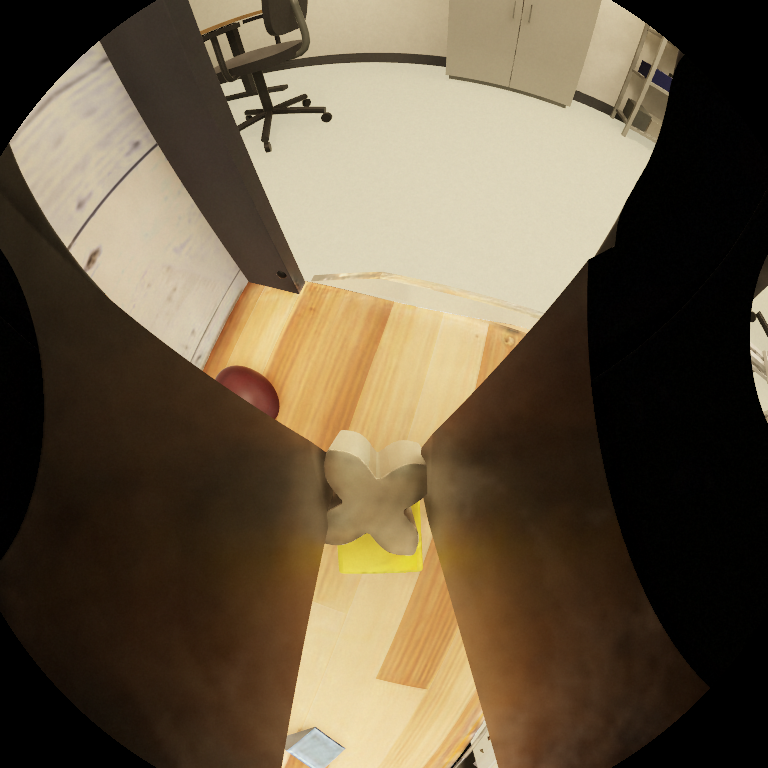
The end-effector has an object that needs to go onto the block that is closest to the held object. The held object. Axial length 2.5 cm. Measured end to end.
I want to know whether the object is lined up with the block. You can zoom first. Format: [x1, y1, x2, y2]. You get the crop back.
[270, 400, 570, 700]
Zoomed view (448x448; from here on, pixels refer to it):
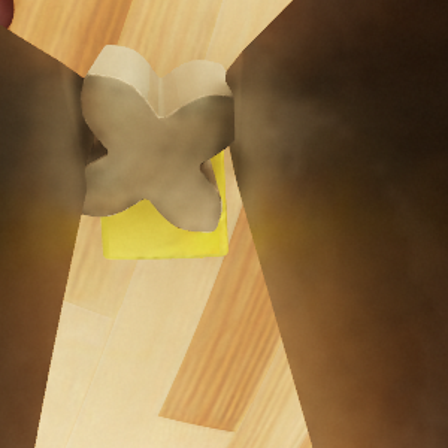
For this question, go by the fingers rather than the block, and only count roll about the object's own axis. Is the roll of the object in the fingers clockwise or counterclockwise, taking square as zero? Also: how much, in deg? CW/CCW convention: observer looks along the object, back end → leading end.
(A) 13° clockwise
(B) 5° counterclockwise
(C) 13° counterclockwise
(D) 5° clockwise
A
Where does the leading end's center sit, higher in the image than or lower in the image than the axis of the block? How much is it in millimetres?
20.1 mm higher
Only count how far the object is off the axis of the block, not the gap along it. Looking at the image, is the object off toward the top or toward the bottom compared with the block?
It's off toward the top of the image.
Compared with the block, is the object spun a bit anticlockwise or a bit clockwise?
clockwise
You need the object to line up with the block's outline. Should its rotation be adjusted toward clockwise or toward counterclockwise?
It should be adjusted toward counterclockwise.
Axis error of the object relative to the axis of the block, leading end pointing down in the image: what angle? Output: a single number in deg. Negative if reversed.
-19
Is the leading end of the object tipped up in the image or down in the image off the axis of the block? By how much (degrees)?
19° up
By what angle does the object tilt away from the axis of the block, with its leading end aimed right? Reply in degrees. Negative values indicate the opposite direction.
-4
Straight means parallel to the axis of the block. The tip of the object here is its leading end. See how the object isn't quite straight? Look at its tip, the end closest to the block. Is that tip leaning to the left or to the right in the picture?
Left
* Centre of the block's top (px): (161, 199)
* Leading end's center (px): (154, 110)
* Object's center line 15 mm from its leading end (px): (153, 137)
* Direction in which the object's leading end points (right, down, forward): [-0.03, -0.02, 1.00]
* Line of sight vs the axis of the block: 11°
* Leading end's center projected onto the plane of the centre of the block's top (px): (157, 110)
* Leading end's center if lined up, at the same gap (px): (158, 207)
